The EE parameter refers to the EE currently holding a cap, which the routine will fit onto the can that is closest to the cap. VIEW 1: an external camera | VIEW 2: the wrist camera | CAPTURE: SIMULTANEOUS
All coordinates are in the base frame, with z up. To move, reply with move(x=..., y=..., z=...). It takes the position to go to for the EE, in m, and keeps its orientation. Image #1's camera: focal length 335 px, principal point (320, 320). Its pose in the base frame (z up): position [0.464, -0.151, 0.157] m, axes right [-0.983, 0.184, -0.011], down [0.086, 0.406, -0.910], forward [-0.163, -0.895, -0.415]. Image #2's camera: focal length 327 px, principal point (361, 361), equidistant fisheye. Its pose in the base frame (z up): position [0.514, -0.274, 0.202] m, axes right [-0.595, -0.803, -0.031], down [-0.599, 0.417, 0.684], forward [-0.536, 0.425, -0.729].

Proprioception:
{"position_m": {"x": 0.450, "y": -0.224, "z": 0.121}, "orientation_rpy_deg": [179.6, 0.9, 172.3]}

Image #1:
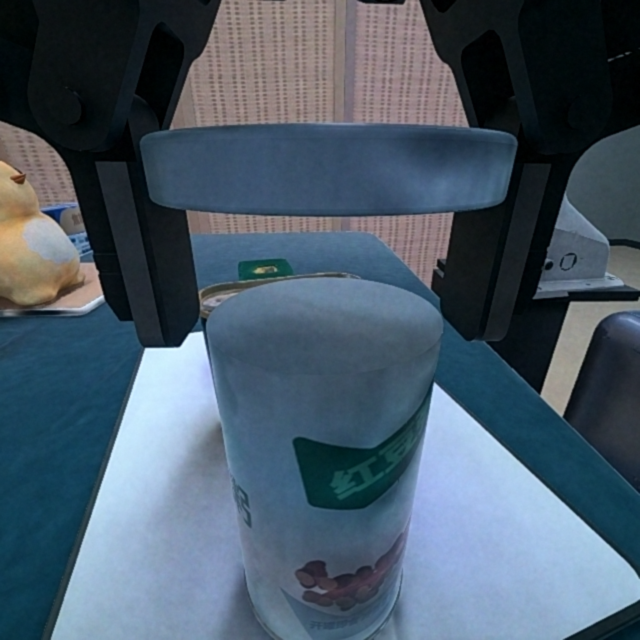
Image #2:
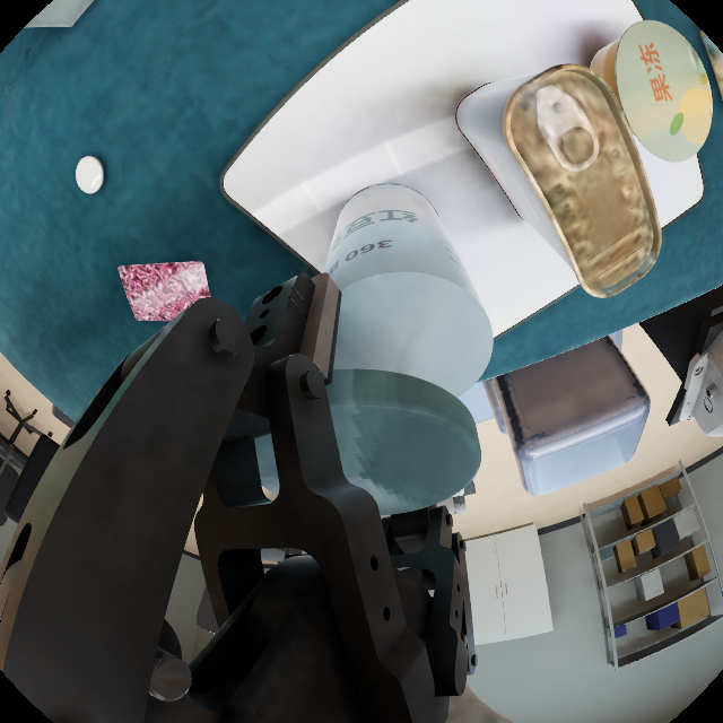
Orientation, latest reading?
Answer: [179.6, 0.9, 172.3]
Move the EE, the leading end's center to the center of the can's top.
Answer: move(x=0.448, y=-0.238, z=0.089)
